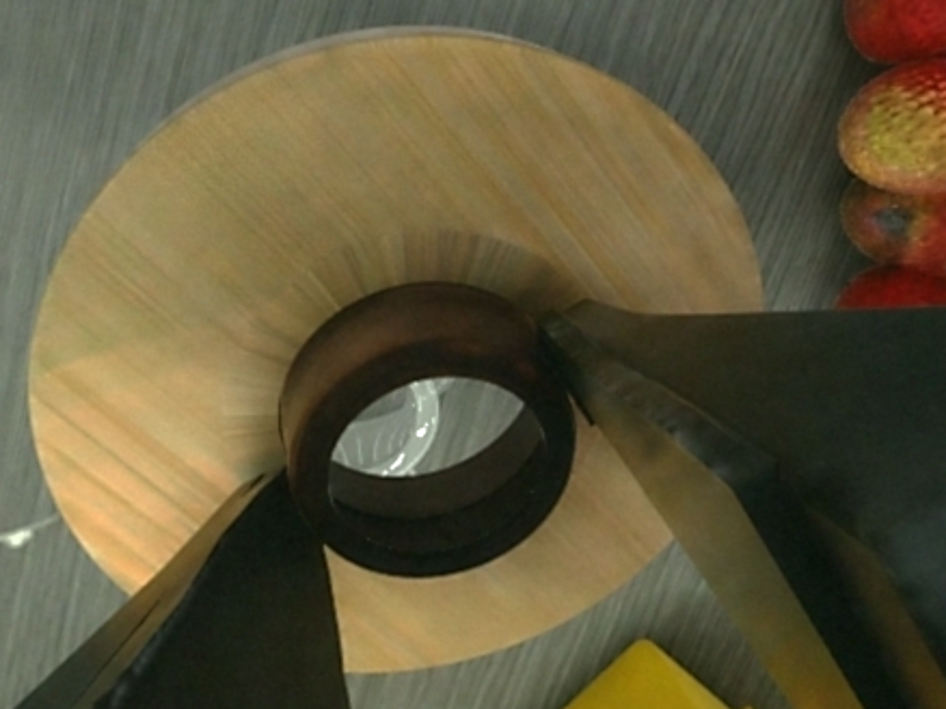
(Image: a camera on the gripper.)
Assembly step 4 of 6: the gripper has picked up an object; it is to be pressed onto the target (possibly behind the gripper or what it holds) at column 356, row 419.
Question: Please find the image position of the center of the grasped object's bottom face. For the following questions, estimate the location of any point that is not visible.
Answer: (412, 368)

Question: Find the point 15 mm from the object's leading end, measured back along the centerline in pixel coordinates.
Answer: (425, 420)

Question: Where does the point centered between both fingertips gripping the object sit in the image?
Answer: (461, 487)

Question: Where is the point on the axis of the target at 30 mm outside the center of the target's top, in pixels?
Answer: (366, 514)

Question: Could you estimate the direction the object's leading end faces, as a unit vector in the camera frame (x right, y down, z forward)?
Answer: [-0.15, -0.34, 0.93]

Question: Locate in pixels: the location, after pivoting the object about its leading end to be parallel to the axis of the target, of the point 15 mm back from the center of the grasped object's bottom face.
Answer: (424, 409)

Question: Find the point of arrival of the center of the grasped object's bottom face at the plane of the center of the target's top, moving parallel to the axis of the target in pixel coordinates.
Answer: (404, 344)

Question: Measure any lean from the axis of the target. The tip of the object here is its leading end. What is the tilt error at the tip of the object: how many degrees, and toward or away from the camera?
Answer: 8° toward the camera

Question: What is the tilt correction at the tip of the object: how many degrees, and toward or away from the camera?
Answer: 8° away from the camera

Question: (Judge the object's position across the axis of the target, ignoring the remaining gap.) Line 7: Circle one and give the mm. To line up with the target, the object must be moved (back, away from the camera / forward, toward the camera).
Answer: Back, away from the camera, 13.6 mm

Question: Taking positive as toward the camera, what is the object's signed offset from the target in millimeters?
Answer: +13.6 mm

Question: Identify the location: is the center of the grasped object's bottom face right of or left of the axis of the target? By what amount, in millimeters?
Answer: 12.1 mm right

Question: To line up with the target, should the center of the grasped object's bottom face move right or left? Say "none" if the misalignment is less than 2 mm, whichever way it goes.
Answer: Left
